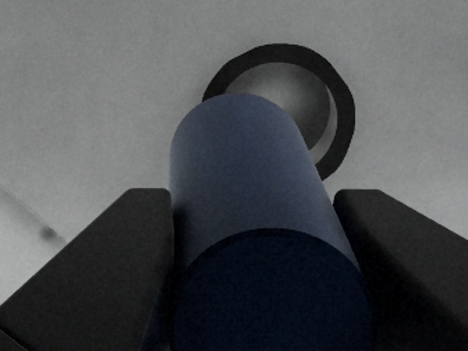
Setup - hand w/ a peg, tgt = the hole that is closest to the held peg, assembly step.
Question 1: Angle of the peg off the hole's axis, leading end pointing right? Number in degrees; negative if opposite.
+1

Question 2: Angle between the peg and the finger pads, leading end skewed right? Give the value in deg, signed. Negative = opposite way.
+2

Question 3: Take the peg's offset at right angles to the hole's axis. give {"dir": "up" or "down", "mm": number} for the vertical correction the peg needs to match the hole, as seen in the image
{"dir": "down", "mm": 2}

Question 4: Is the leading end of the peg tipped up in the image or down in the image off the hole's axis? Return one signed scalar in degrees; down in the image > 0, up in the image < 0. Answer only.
+1

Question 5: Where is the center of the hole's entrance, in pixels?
(276, 121)

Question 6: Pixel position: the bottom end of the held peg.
(237, 158)

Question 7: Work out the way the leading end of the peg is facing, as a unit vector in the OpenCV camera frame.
[0.08, -0.16, 0.98]

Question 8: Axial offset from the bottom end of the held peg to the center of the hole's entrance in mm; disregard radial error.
27 mm

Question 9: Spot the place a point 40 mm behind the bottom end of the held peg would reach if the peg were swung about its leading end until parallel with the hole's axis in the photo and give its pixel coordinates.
(268, 287)

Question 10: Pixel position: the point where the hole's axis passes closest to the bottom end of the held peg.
(299, 177)

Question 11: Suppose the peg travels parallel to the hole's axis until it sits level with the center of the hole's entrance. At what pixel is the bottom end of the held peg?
(224, 105)
